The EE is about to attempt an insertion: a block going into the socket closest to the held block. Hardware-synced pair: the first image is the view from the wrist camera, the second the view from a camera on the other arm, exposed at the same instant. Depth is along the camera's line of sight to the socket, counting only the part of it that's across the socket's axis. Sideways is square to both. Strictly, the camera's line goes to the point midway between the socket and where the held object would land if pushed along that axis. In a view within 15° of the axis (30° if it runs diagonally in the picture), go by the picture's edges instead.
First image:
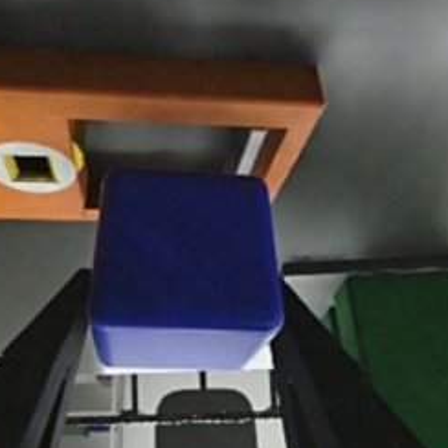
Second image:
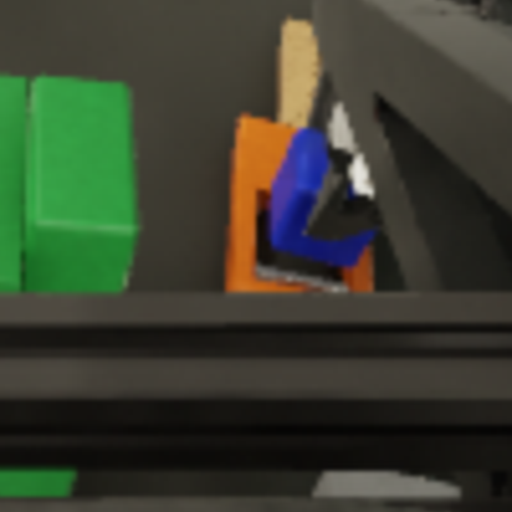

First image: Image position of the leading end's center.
(180, 208)
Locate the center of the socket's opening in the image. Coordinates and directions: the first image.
(171, 174)
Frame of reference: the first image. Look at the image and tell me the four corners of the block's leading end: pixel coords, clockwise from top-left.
(107, 161), (266, 171), (235, 243), (112, 237)
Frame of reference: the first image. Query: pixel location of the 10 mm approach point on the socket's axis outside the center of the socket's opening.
(172, 204)
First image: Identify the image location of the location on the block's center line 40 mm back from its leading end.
(180, 351)
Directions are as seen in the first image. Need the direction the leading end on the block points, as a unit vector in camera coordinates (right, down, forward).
[0.00, -0.85, 0.52]
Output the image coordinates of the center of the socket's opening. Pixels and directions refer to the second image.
(303, 241)
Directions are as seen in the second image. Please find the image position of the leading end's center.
(310, 228)
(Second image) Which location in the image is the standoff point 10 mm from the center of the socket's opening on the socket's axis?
(309, 226)
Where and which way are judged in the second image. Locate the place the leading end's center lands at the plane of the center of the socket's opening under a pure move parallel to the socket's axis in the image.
(303, 245)
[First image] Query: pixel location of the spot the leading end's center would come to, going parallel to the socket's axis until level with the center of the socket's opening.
(179, 174)
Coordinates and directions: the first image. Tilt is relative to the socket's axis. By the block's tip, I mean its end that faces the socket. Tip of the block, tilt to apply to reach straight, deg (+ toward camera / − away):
4°
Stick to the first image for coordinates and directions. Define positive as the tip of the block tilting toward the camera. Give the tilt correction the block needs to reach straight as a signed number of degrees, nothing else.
4
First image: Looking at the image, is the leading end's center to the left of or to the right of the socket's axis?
right
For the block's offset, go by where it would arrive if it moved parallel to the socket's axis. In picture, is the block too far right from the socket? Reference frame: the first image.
Yes
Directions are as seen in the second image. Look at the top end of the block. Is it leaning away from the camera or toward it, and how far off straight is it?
Away from the camera, 3 degrees
